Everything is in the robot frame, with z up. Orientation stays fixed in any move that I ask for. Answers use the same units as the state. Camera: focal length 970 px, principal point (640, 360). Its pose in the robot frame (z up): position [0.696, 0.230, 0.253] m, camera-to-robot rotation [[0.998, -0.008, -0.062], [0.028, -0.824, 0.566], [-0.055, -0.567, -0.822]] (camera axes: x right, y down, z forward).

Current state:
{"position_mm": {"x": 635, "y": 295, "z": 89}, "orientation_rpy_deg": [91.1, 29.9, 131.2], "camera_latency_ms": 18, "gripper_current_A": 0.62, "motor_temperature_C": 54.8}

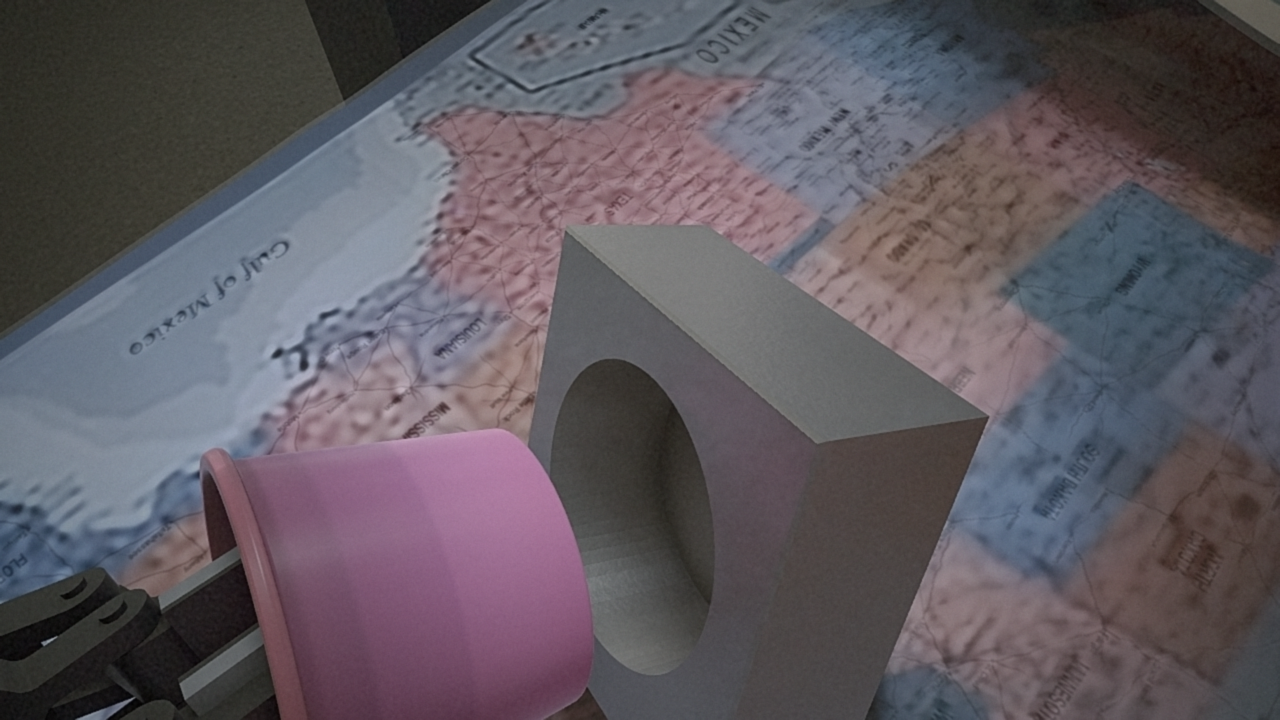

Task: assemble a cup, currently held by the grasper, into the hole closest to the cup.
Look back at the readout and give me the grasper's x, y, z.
{"x": 635, "y": 295, "z": 89}
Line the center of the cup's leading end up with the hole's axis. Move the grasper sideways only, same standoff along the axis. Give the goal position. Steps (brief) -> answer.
Now at {"x": 635, "y": 295, "z": 89}
Move by {"x": 0, "y": 5, "z": 5}
x: 635 + 0 = 635
y: 295 + 5 = 300
z: 89 + 5 = 94
Answer: {"x": 635, "y": 300, "z": 94}
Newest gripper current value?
0.62 A
